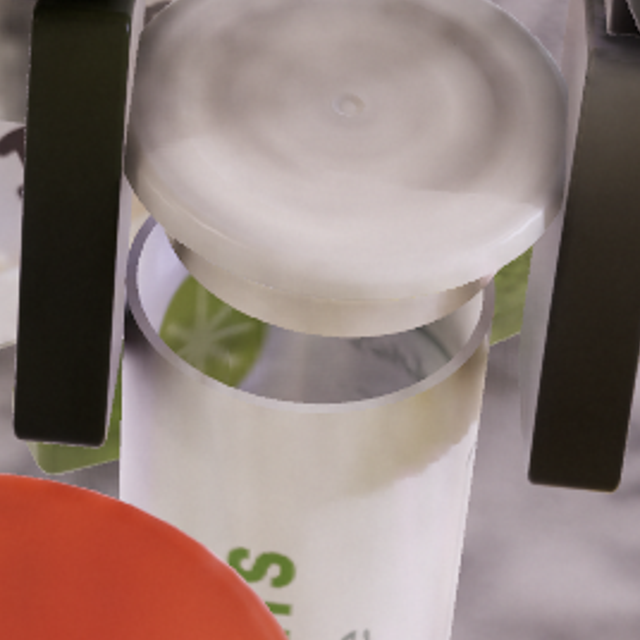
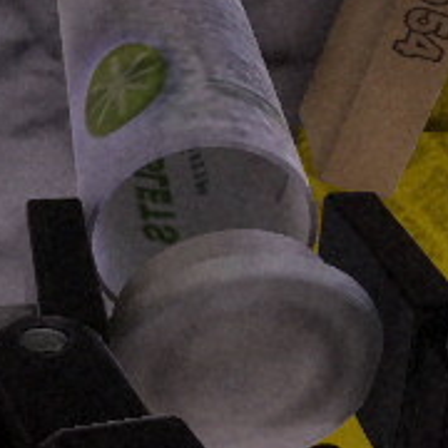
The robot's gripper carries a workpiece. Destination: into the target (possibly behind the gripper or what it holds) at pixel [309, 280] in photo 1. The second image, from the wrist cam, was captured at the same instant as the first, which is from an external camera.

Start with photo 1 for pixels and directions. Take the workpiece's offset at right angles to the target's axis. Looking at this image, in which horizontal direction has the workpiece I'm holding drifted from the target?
To the right.

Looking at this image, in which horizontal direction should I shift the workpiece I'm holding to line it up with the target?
To the left.

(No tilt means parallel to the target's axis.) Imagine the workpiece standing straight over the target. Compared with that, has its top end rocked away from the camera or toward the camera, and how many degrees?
Toward the camera, 3.6 degrees.

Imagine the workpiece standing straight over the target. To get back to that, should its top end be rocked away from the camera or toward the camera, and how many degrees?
Away from the camera, 3.6 degrees.

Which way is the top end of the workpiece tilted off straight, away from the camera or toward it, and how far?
Toward the camera, 3.6 degrees

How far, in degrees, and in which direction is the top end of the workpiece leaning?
1.7° to the right

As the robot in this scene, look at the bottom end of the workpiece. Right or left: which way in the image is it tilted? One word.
left

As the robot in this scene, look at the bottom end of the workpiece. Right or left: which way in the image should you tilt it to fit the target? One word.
right

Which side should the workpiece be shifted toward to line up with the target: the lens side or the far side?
the far side

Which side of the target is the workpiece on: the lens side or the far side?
the lens side
